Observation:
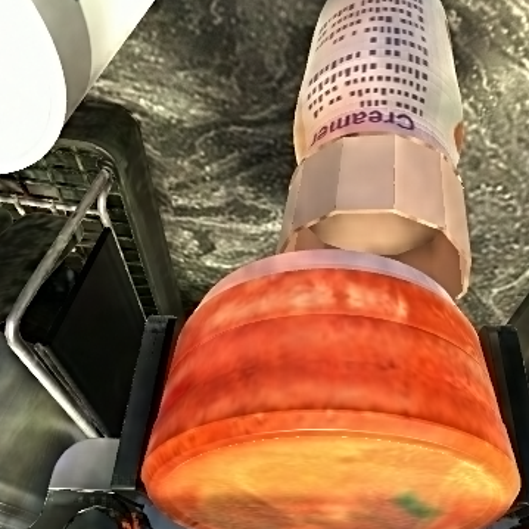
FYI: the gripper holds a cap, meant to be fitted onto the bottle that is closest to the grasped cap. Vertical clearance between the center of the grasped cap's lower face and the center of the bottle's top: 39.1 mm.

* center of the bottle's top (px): (370, 276)
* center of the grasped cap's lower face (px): (326, 341)
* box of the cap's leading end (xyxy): [192, 248, 462, 405]
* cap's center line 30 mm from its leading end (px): (326, 465)
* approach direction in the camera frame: [0.12, -0.76, 0.64]
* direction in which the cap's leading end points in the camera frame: [0.03, -0.71, 0.71]
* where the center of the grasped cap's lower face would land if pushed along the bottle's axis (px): (338, 226)
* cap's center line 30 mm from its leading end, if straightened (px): (312, 467)
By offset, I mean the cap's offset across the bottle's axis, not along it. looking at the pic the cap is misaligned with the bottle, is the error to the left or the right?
to the left
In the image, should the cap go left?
No
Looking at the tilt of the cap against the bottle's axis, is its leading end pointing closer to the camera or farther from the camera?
farther
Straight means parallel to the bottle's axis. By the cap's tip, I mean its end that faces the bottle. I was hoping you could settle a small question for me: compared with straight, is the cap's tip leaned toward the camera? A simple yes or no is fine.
No
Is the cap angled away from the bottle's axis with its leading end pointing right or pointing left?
left
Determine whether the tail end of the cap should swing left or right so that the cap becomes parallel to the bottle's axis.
left
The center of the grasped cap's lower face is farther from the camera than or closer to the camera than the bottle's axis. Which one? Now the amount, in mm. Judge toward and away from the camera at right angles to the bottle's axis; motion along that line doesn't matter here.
closer, 23 mm
